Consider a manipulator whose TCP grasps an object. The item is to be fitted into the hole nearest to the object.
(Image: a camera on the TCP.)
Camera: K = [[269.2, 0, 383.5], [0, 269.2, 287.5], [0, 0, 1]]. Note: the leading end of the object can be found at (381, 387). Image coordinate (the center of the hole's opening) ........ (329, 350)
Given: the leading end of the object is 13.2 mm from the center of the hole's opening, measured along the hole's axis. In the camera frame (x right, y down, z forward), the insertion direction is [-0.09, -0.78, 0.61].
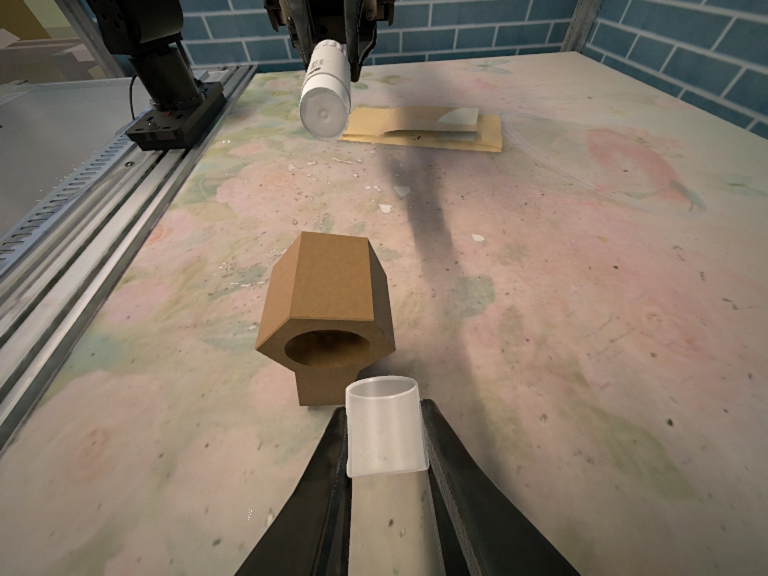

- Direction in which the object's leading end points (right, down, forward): [-0.08, -0.81, 0.59]
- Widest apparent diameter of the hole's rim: 87 px
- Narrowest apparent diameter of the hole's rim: 38 px
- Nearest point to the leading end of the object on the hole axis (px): (327, 387)
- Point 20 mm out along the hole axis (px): (326, 408)
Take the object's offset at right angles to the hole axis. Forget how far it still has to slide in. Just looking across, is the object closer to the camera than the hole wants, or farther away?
farther away
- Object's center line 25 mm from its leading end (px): (388, 472)
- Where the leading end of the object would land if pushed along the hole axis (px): (379, 353)
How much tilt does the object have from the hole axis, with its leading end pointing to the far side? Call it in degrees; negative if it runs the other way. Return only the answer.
-2
